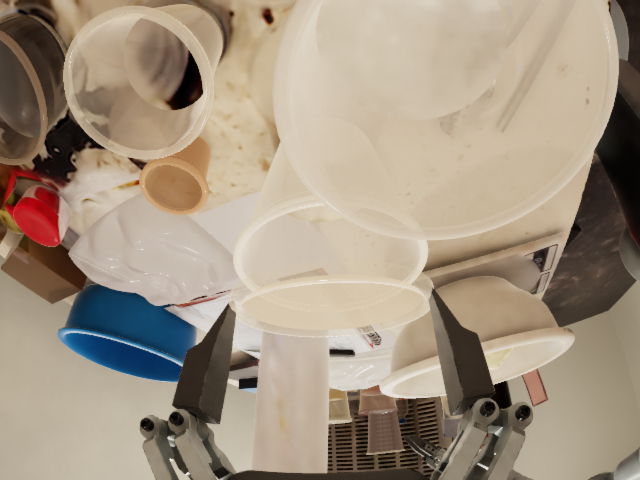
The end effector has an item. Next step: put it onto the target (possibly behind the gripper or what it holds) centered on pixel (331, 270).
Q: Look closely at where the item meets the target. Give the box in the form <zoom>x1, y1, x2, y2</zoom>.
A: <zoom>140, 110, 490, 460</zoom>
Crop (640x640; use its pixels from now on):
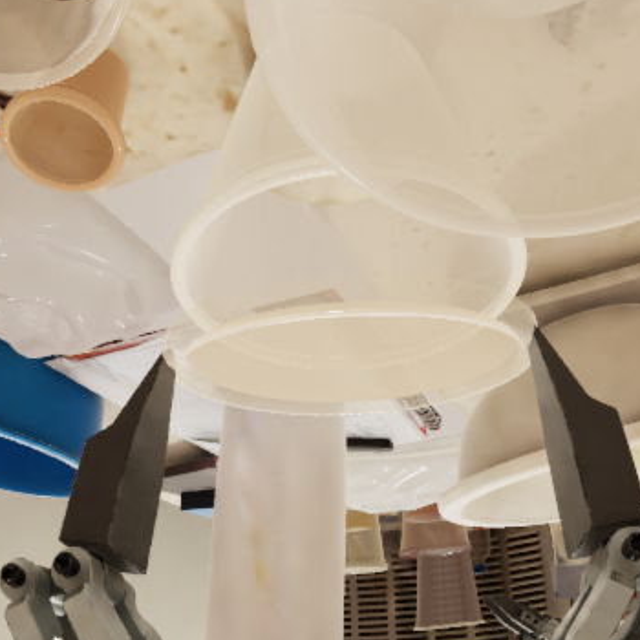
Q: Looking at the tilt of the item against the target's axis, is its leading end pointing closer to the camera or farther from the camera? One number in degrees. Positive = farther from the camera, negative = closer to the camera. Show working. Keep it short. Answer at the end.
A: Leading end at (351, 353)
10 mm back along its center line: (353, 386)
If it were straight, that would be at (353, 384)
The difference has a component of 2.3 px farther from the camera
At about 1.43 px/mm, that's 2.3 / 1.43 = 1.6 mm
Its back end leans asin(1.6 / 10) = 9° that way, so its leading end points closer to the camera
Final answer: -9
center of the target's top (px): (350, 293)
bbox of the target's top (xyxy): [170, 163, 526, 371]
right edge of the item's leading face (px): (530, 341)
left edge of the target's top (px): (175, 301)
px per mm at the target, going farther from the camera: 1.8
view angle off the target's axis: 57 degrees
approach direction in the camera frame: [-0.02, -0.78, 0.63]
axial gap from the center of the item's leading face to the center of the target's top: 20.0 mm
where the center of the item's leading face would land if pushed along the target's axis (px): (348, 295)
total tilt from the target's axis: 9 degrees
